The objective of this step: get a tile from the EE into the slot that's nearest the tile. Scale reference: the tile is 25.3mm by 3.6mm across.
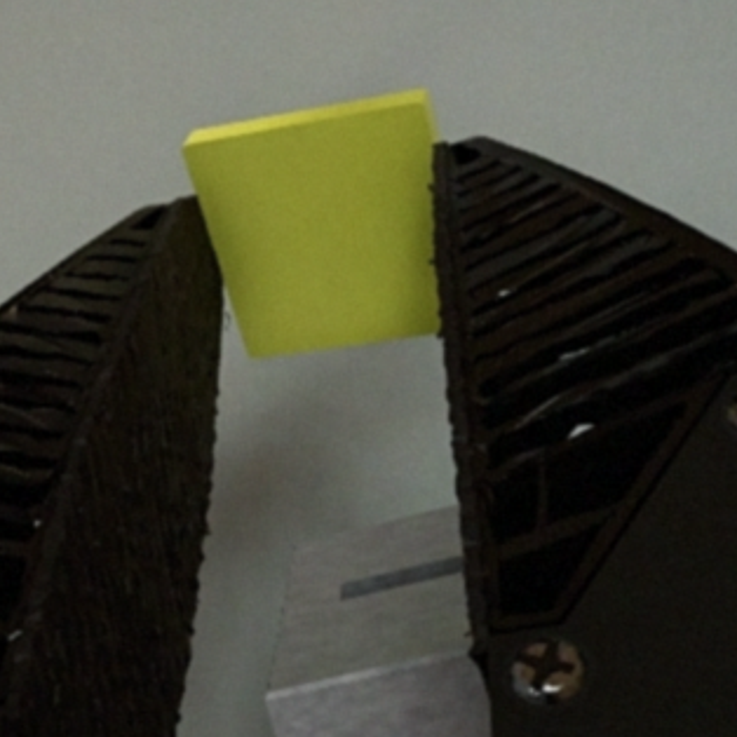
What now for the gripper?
Swing the tile's tail end 15 degrees farther from the camera, pivoting on its leading end. Twist it 12 degrees counterclockwise, as seen from its tail end. Move the tile 3 mm right and 3 mm closer to the camera. Then push it straight in.
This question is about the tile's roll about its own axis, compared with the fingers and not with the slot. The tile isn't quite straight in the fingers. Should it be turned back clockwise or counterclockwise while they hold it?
It should be turned back counterclockwise, 5 degrees.
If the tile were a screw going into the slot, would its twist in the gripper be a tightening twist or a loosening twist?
It would be a tightening twist of 5 degrees.
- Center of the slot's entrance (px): x=460, y=563
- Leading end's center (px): x=364, y=335
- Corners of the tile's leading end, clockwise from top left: x=256, y=342, x=482, y=310, x=479, y=327, x=248, y=359
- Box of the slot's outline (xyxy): [339, 527, 584, 601]
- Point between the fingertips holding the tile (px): x=326, y=198
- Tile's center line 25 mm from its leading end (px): x=302, y=119
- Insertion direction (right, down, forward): [0.27, 0.94, 0.19]
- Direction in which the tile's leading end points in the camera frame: [0.26, 0.86, 0.44]
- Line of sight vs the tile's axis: 63 degrees
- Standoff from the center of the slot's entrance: 26 mm
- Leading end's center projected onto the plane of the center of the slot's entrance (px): x=427, y=563
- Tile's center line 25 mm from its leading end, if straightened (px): x=300, y=107
